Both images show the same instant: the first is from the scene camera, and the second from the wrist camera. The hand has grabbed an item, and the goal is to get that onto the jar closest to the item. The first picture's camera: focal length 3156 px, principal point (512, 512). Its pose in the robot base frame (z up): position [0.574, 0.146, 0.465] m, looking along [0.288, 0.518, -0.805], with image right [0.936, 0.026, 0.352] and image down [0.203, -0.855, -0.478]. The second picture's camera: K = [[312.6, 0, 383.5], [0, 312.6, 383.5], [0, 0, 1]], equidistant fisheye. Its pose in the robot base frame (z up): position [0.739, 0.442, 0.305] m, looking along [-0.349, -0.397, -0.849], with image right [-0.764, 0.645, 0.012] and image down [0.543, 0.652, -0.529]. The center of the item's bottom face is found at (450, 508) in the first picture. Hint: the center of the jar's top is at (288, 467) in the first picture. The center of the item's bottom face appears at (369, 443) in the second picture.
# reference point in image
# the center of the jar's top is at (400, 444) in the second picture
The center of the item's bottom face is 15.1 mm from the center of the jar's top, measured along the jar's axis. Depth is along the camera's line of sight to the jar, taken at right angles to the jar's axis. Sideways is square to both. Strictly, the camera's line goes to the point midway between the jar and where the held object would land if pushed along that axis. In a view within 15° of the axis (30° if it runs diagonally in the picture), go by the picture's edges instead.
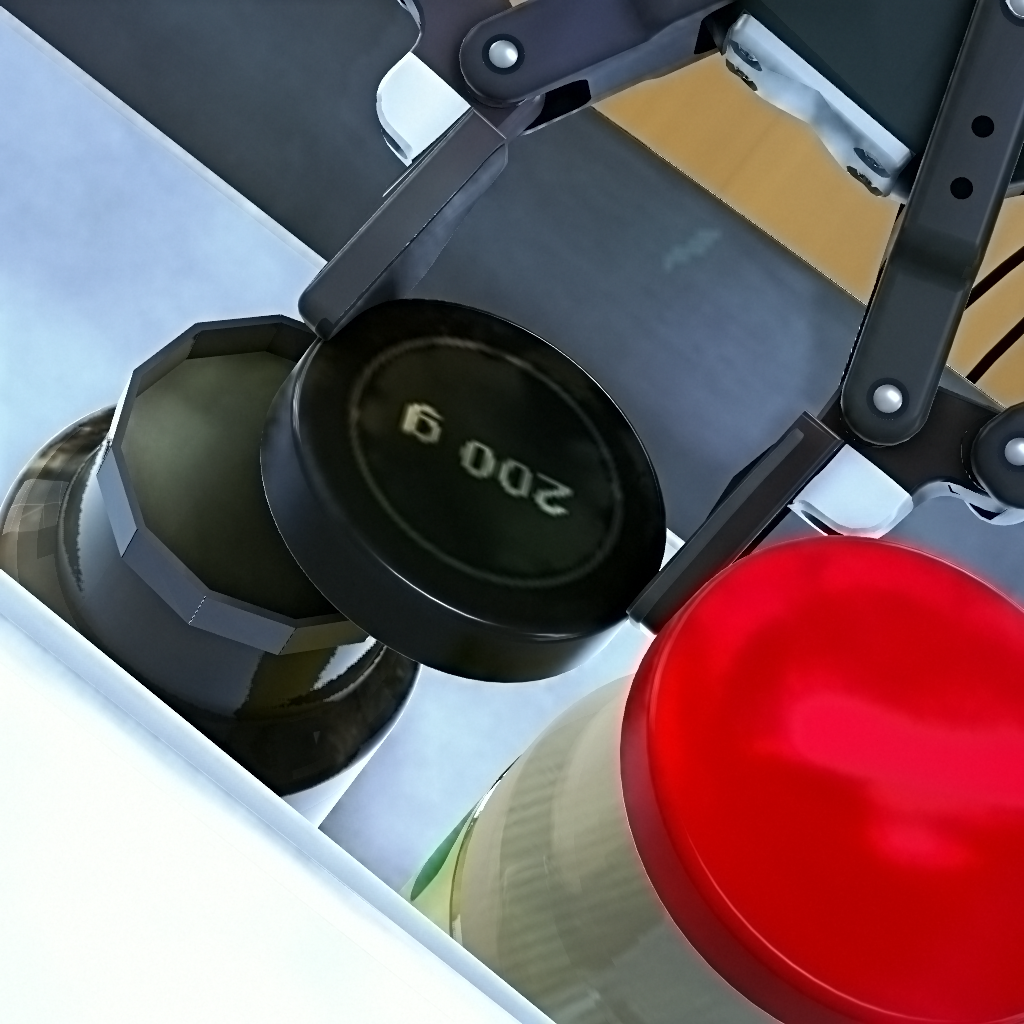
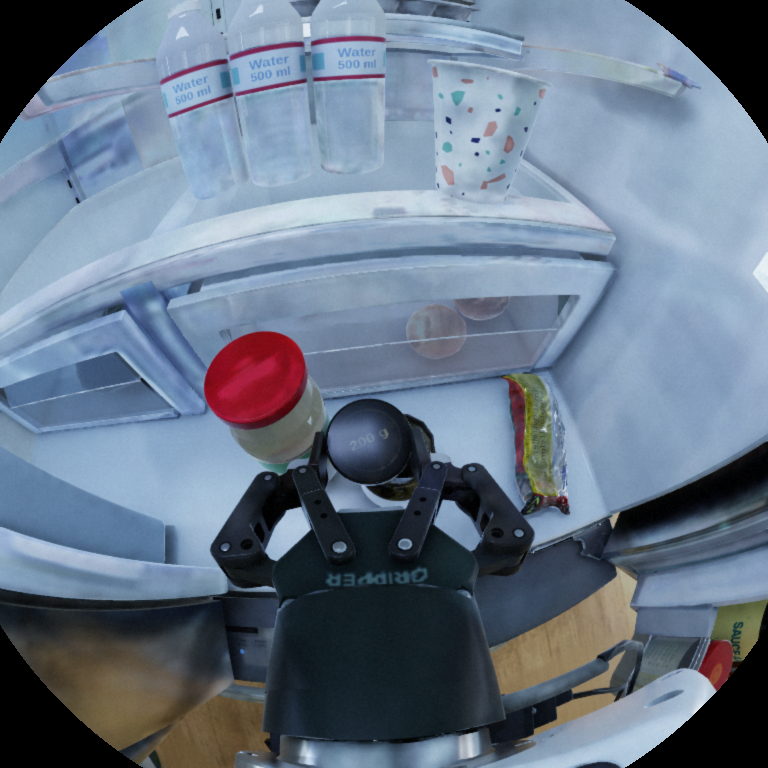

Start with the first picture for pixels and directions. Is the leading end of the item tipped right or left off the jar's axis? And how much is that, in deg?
left, 2°

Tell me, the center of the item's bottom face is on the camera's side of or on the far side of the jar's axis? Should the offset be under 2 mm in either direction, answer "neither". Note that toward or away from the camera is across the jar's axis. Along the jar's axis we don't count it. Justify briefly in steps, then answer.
The first picture: leading end at (450, 508), jar at (288, 467)
The second picture: leading end at (369, 443), jar at (400, 444)
Let g be the gap along the axis, d the offset away from the first picture's camera, and s the offset to the right in the first picture
s ≈ 22.6 mm
In the first picture it looks 6.8 mm out along the axis: 0.57 g + 0.82 d - 0.04 s = 6.8
In the second picture it looks -2.5 mm out along the axis: 0.36 g - 0.84 d - 0.4 s = -2.5
Solving: g = 15.3 mm, d = -1.2 mm
Answer: neither

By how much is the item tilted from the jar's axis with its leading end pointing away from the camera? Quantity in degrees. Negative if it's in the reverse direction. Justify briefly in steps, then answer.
Leading end at (450, 508)
10 mm back along its center line: (481, 467)
If it were straight, that would be at (474, 473)
The difference has a component of 9.6 px away from the camera
At about 5.77 px/mm, that's 9.6 / 5.77 = 1.7 mm
Its upper end leans asin(1.7 / 10) = 10° that way, so its leading end points towards the camera
Answer: -10

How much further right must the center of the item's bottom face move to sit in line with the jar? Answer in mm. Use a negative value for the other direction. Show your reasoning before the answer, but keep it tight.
Leading end at (450, 508), jar at (288, 467)
Gap along the axis ≈ 15.1 mm
Pushed straight on, it lands at (415, 557)
Its miss has a component of 155.8 px right
Scale that way ≈ 6.88 px/mm
Offset = 155.8 / 6.88 = 22.6 mm
Answer: -22.6
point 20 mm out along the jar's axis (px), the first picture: (330, 397)
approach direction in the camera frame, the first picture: [-0.35, 0.48, 0.81]
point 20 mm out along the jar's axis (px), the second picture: (401, 434)
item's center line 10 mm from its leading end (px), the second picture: (369, 440)
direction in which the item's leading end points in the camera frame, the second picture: [-0.02, 0.37, 0.93]
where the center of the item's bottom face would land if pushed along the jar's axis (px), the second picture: (370, 450)
